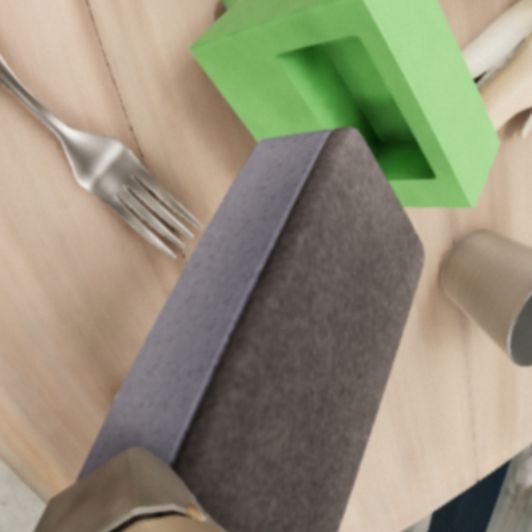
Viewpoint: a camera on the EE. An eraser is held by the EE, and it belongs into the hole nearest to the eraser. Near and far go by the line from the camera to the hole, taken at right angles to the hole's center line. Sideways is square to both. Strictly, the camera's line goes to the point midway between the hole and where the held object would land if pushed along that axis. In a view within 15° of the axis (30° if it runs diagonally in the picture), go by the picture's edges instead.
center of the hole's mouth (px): (357, 117)
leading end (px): (350, 194)
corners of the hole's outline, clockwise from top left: (273, 55), (357, 33), (437, 179), (357, 181)
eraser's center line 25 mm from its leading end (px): (318, 270)

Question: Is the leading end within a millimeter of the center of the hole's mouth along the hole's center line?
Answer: no
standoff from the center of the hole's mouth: 27.5 mm
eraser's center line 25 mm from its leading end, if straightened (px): (307, 268)
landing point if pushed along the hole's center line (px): (390, 127)
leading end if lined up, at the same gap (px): (315, 182)

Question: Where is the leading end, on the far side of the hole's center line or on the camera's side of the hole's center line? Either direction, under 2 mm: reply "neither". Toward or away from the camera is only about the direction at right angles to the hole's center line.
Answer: camera's side

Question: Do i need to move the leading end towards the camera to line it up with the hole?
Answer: no

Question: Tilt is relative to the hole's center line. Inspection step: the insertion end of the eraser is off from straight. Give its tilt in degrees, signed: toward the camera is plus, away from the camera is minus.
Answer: -5°

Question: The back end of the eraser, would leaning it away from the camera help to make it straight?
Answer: Yes

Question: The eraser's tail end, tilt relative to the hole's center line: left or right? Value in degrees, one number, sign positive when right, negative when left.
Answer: 6

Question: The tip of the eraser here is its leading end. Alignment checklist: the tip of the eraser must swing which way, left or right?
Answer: right

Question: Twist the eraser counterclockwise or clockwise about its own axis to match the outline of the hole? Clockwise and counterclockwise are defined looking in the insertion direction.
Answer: counterclockwise
